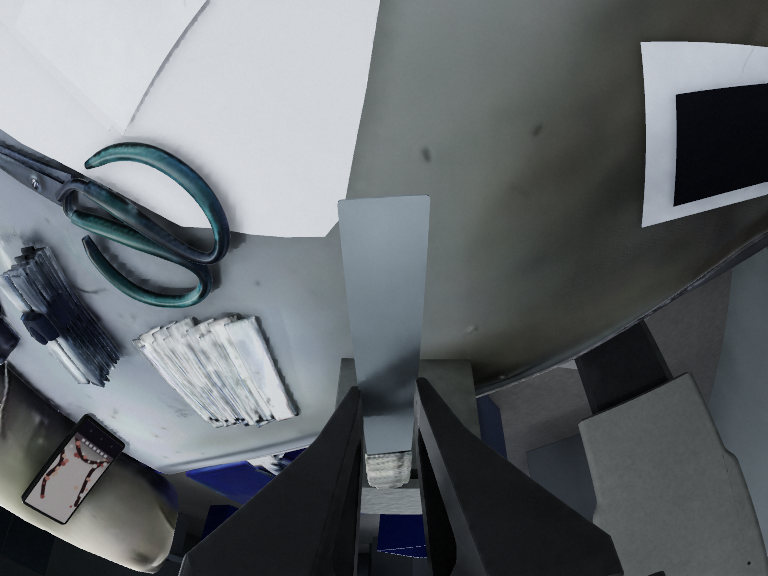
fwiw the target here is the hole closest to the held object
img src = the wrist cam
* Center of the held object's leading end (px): [389, 486]
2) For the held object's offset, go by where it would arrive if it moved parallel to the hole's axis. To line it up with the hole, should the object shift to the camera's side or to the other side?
the other side
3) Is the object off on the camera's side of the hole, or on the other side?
the camera's side
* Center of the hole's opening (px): [412, 473]
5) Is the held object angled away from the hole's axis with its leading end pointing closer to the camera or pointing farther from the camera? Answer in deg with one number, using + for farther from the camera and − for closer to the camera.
-1
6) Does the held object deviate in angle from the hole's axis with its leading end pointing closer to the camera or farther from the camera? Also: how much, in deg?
Closer, 1 deg
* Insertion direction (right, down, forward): [0.01, 0.75, 0.67]
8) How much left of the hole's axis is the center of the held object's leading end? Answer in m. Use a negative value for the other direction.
+0.011
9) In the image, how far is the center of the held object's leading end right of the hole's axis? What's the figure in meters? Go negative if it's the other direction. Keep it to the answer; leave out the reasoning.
-0.011
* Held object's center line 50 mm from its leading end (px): [388, 445]
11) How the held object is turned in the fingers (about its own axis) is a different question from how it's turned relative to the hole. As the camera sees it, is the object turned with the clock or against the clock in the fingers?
against
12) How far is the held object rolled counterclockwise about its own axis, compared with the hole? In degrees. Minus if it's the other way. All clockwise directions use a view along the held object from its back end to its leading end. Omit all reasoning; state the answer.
+8
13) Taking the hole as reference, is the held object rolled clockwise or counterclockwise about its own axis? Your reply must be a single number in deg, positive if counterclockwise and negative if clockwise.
+8
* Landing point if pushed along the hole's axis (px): [389, 487]
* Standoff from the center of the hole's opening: 0.000 m
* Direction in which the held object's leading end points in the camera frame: [0.02, 0.76, 0.65]
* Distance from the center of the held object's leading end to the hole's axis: 0.013 m
